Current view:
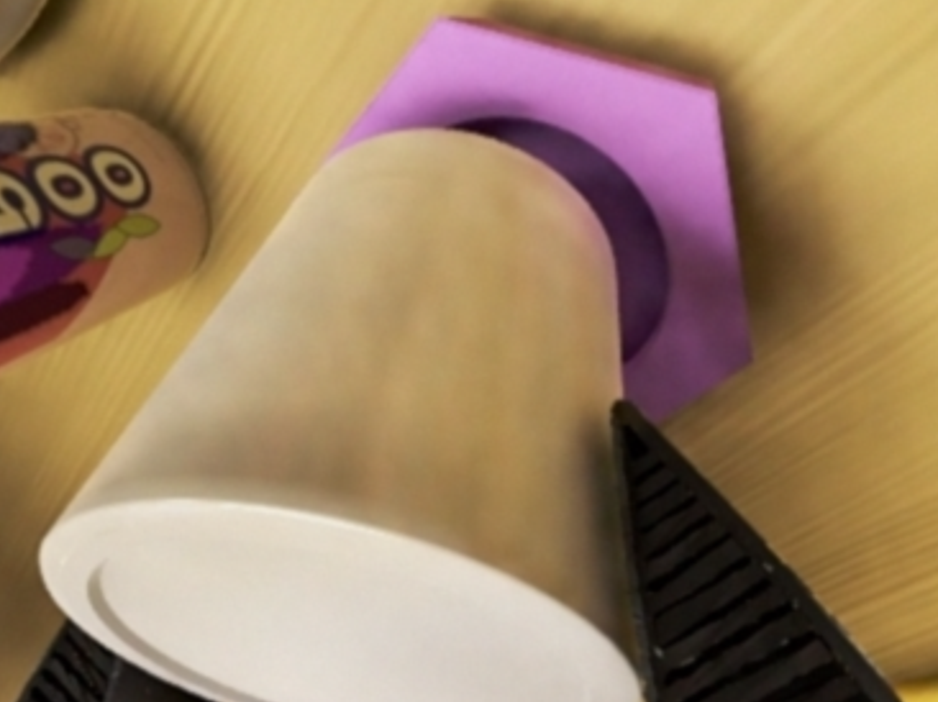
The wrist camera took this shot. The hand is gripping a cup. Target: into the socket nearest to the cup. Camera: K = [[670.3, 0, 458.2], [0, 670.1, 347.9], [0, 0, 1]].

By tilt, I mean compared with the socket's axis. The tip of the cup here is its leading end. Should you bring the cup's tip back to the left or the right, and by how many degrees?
The right, 8°

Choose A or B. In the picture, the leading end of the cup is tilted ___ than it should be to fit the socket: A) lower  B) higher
B

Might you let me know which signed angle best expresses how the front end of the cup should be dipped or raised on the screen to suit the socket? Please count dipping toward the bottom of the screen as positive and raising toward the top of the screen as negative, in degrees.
+20°

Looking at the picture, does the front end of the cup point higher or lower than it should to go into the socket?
higher

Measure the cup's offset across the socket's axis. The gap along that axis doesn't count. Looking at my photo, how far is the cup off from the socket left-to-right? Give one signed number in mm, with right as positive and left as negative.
-11 mm

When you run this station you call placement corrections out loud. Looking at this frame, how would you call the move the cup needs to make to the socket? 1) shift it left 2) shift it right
2

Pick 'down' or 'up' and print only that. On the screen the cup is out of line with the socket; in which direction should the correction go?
down
